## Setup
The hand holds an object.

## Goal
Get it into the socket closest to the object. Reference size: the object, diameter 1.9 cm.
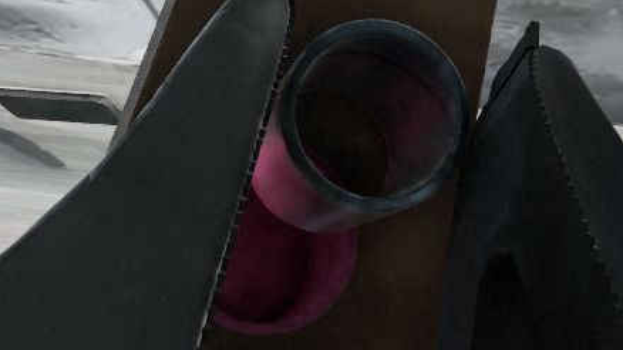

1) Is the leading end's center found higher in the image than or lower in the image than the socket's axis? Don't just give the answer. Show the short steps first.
Leading end at (323, 155), socket at (263, 228)
Gap along the axis ≈ 4.7 mm
Pushed straight in, it lands at (310, 165)
Its miss has a component of 67.8 px up in the image
Scale that way ≈ 7.79 px/mm
Offset = 67.8 / 7.79 = 8.7 mm
So: Higher
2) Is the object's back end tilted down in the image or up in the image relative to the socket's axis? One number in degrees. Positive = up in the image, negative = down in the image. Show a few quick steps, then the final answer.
Leading end at (323, 155)
20 mm back along its center line: (367, 121)
If it were straight, that would be at (393, 99)
The difference has a component of 24.7 px down in the image
At about 9.09 px/mm, that's 24.7 / 9.09 = 2.7 mm
Its back end leans asin(2.7 / 20) = 8° that way, so its leading end points up in the image
So: -8
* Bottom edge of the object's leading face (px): (319, 233)
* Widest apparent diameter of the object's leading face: 155 px
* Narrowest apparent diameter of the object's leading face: 148 px
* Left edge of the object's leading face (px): (246, 147)
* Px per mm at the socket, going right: 7.9
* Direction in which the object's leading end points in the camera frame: [-0.27, 0.24, 0.93]
